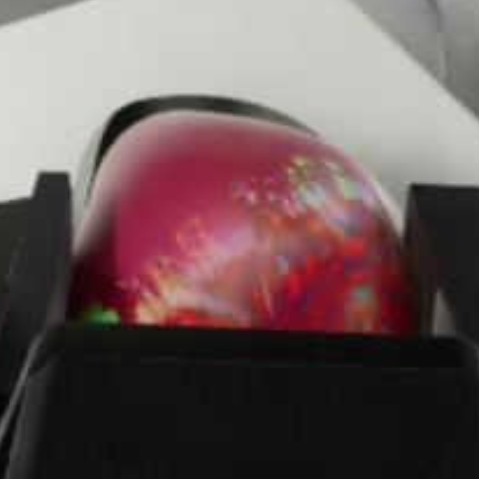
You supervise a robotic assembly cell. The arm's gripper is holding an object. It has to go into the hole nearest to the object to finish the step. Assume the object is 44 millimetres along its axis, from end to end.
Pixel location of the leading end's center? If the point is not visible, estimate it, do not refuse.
(239, 272)

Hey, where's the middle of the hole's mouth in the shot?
(215, 247)

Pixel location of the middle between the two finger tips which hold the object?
(241, 278)

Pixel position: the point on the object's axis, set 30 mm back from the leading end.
(238, 323)

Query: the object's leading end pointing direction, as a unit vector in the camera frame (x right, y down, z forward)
[-0.04, -0.11, 0.99]

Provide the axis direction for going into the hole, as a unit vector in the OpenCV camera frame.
[-0.03, -0.13, 0.99]

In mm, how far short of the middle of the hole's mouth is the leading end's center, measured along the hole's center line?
Unclear from nearly end-on: about 19 to 41 mm. A look from the side would settle it.

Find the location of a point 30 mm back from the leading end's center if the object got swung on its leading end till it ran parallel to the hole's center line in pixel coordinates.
(235, 330)

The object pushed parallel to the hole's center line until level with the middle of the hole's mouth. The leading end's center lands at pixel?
(241, 239)

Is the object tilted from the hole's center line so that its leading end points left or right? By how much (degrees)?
Left, 1°

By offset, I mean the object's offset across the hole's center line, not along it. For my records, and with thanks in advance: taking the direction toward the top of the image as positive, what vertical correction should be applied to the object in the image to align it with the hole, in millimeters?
-1.1 mm

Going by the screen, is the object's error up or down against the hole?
The error is up on the screen.

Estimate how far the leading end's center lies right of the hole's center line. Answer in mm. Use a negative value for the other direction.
3.4

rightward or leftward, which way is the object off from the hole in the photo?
rightward

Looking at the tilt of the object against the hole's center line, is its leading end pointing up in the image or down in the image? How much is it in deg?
Down, 1°
